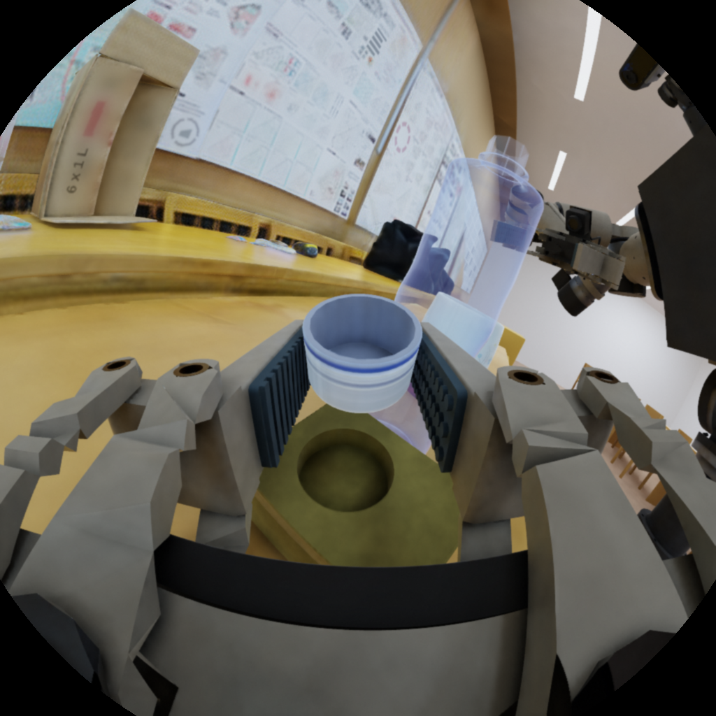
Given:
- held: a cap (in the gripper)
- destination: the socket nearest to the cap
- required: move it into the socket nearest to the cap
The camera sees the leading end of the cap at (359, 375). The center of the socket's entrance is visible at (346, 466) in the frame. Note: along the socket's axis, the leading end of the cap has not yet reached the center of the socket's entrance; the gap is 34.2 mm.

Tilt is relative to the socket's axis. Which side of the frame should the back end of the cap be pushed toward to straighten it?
Right
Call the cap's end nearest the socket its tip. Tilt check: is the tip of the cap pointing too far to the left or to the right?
right
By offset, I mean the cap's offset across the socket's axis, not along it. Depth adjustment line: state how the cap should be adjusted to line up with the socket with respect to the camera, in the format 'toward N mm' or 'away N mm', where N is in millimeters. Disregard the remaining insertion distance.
toward 15.0 mm
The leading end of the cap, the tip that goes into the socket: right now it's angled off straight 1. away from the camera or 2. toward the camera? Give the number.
1
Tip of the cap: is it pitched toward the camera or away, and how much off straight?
Away, 4°
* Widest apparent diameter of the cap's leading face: 100 px
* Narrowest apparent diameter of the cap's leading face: 72 px
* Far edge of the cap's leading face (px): (364, 343)
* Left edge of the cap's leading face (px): (310, 369)
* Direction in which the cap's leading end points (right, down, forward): [-0.04, 0.74, 0.68]
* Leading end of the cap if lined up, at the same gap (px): (355, 409)
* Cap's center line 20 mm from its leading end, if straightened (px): (367, 323)
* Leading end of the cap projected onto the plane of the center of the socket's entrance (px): (349, 435)
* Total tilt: 5°
